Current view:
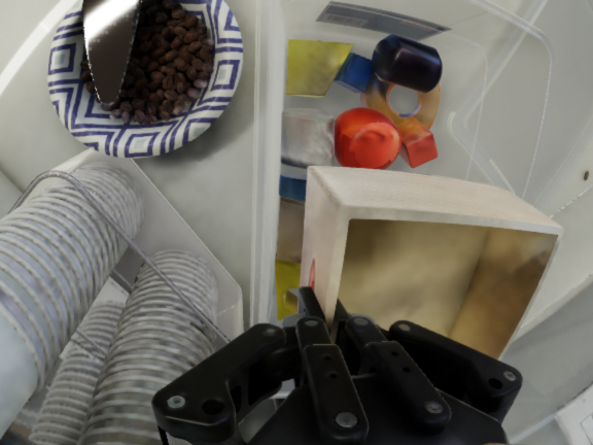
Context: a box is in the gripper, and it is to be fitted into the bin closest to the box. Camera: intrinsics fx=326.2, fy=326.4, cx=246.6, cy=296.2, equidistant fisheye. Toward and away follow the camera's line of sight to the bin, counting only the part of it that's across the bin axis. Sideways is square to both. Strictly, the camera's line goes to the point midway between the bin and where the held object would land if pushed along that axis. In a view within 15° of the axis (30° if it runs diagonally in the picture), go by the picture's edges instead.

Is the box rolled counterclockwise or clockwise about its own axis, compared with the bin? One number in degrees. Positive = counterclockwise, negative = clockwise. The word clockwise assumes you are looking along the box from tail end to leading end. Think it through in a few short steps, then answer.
Across its leading end, its midline runs from [300, 272] to [474, 270]
Matched to the bin, that would run from [300, 269] to [473, 273]
So it's rolled about 2° counterclockwise
Answer: 2
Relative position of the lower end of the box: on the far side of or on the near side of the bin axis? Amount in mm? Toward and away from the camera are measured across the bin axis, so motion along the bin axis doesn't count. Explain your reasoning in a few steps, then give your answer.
Leading end at [398, 270], bin at [408, 239]
Gap along the axis ≈ 8.4 mm
Pushed straight in, it lands at [393, 264]
Its miss has a component of 9.9 px to the far side
Scale that way ≈ 1.16 px/mm
Offset = 9.9 / 1.16 = 8.5 mm
Answer: far side, 8.5 mm
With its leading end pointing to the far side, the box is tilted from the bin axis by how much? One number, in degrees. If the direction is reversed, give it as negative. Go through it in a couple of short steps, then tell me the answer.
Leading end at [398, 270]
50 mm back along its center line: [432, 320]
If it were straight, that would be at [431, 321]
The difference has a component of 0.5 px to the near side
At about 1.11 px/mm, that's 0.5 / 1.11 = 0.5 mm
Its tail end leans asin(0.5 / 50) = 1° that way, so its leading end points to the far side
Answer: 1
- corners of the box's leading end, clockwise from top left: [307, 165], [500, 185], [446, 337], [293, 348]
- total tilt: 1°
